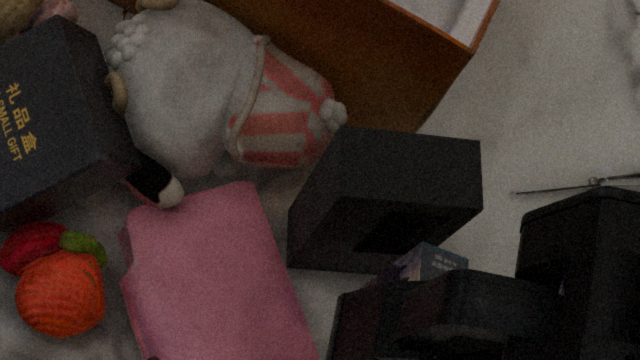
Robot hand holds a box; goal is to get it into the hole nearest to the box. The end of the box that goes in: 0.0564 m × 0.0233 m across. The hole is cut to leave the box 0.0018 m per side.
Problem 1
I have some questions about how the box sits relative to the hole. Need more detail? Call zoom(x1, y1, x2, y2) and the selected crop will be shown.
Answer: zoom(280, 130, 510, 360)
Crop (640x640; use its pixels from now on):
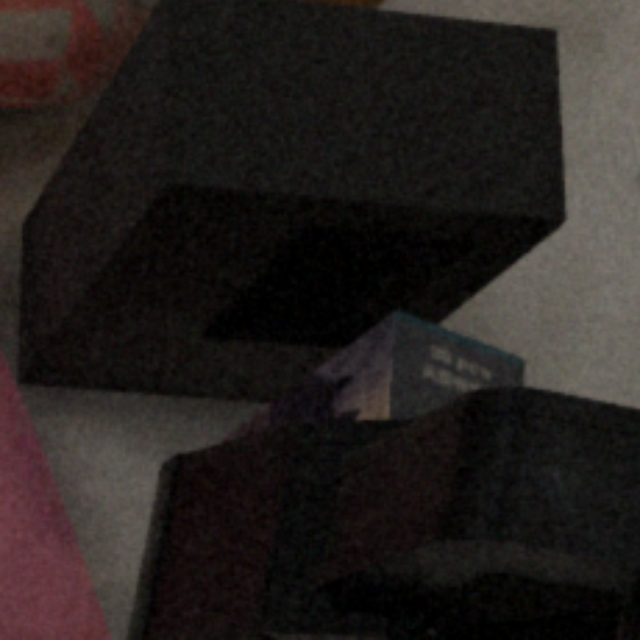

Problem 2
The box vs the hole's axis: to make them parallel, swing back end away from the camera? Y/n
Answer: yes

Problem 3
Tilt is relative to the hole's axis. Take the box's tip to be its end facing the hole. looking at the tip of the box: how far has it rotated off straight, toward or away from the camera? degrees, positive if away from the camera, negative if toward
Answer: +14°

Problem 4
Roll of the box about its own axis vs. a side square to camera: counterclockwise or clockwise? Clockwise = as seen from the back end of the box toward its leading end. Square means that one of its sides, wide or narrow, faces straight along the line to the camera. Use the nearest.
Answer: clockwise

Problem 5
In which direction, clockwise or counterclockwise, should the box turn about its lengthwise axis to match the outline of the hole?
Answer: counterclockwise

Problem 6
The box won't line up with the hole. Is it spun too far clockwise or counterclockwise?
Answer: It's spun 13° too far clockwise.

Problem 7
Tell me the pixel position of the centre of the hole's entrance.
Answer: (330, 292)

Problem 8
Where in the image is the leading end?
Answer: (363, 401)

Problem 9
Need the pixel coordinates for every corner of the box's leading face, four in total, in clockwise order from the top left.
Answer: (213, 442), (395, 305), (527, 356), (335, 485)

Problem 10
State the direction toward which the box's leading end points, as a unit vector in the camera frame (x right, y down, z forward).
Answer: [0.13, -0.82, 0.56]

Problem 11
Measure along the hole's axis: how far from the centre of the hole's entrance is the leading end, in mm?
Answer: 17.9 mm

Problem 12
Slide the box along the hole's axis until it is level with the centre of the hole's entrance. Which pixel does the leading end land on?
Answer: (361, 292)
